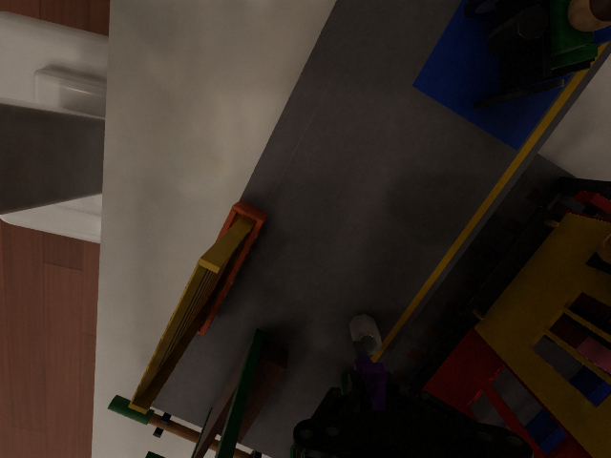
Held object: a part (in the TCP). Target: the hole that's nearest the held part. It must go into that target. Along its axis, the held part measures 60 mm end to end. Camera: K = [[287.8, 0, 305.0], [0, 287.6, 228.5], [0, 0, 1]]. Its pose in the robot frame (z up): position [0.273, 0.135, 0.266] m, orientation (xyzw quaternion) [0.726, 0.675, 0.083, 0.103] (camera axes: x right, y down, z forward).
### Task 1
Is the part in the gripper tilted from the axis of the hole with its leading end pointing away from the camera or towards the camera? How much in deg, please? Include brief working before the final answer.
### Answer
Leading end at (356, 344)
50 mm back along its center line: (371, 389)
If it were straight, that would be at (369, 398)
The difference has a component of 7.9 px towards the camera
At about 1.38 px/mm, that's 7.9 / 1.38 = 5.7 mm
Its rear end leans asin(5.7 / 50) = 7° that way, so its leading end points away from the camera
So: 7° away
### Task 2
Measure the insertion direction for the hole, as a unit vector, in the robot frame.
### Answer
[0.00, 0.00, -1.00]
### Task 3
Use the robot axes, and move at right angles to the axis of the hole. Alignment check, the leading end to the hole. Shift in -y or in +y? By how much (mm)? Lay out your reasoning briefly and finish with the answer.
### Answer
Move right ≈ 8.3 mm, along [-0.20, 0.98, 0.00]
Move away from the camera ≈ 7.8 mm, along [0.98, 0.20, 0.00]
y: 8.3 × 0.98 + 7.8 × 0.2 = 9.7 mm
So: 9.7 mm +y
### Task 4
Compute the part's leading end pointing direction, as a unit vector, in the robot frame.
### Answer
[0.12, -0.02, -0.99]
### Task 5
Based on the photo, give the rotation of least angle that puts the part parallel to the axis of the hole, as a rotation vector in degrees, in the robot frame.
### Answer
[1, 7, 0]
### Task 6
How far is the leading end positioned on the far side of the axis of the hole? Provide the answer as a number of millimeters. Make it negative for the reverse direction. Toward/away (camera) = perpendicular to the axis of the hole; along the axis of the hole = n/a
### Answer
-7.8
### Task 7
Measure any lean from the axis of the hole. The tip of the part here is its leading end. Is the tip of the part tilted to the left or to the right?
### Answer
The tip is tilted to the left.
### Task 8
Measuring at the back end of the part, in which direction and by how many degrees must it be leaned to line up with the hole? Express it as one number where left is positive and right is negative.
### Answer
+3°
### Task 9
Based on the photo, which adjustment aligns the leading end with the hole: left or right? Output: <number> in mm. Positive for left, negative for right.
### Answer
-8.3
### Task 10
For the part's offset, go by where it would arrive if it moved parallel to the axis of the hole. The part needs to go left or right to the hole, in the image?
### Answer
Right
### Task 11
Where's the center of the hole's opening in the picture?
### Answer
(367, 343)
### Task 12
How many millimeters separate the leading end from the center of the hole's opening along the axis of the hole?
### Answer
7.9 mm
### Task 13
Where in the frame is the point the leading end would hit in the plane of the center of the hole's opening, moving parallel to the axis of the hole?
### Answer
(355, 337)
